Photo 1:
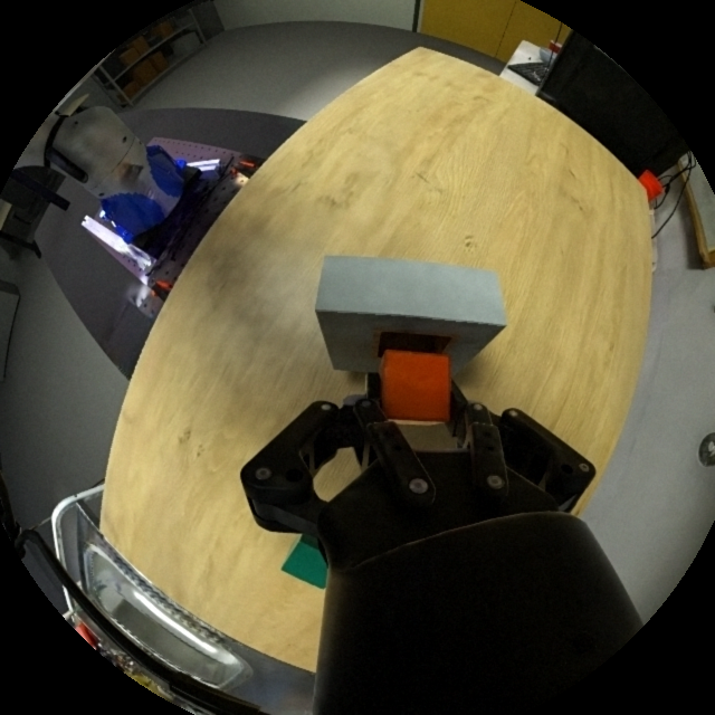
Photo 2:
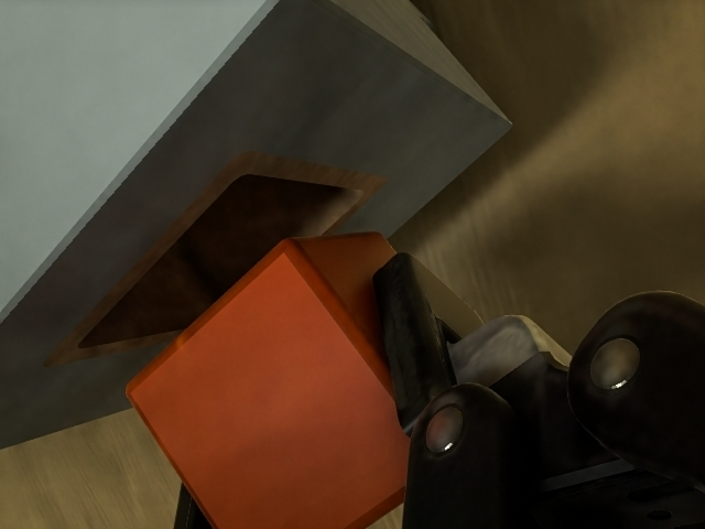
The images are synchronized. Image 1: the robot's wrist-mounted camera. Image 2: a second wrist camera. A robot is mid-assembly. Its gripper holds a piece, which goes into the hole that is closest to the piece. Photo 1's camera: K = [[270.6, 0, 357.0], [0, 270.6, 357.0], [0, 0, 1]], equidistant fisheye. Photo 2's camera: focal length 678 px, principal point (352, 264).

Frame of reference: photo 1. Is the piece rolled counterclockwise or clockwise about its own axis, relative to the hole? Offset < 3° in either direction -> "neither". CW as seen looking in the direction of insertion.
neither

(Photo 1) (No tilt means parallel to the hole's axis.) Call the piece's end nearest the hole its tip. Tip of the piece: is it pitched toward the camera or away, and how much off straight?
Toward, 4°

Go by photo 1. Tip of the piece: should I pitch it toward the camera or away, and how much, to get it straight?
Away, 4°

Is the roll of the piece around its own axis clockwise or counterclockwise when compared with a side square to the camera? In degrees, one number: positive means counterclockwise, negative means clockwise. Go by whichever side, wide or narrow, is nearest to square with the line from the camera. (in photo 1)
-12

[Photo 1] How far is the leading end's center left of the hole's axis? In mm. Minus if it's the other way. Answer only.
-0.2
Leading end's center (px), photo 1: (411, 360)
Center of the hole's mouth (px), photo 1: (411, 348)
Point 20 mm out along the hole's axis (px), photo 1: (411, 378)
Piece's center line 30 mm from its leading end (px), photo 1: (409, 407)
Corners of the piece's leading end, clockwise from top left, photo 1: (385, 347), (451, 354), (432, 370), (378, 365)
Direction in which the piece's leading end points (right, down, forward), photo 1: [0.09, -0.96, 0.28]
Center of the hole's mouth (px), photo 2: (234, 263)
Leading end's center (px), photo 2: (260, 299)
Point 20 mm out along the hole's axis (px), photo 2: (296, 353)
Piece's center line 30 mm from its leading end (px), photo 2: (362, 441)
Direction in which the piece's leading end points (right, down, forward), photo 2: [-0.59, -0.78, 0.18]
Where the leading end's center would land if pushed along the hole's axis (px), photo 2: (235, 262)
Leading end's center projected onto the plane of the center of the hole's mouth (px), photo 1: (412, 348)

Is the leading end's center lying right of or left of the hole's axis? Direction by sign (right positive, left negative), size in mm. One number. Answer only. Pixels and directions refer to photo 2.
0.2
